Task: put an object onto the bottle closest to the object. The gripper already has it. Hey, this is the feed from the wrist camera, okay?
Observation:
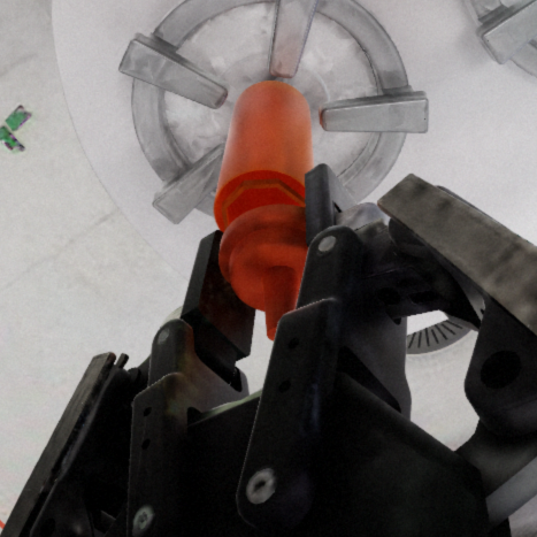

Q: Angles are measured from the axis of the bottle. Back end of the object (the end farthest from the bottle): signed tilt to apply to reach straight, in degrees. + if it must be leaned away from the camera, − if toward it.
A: -4°
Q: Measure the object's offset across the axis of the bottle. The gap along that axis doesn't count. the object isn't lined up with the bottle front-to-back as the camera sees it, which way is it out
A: forward, toward the camera
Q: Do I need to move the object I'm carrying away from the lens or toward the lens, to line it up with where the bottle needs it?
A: I need to move it away from the lens.
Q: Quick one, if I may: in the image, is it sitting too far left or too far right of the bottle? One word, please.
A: right
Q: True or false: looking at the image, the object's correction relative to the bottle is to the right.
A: False
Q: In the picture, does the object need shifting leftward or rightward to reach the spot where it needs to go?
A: It needs shifting leftward.
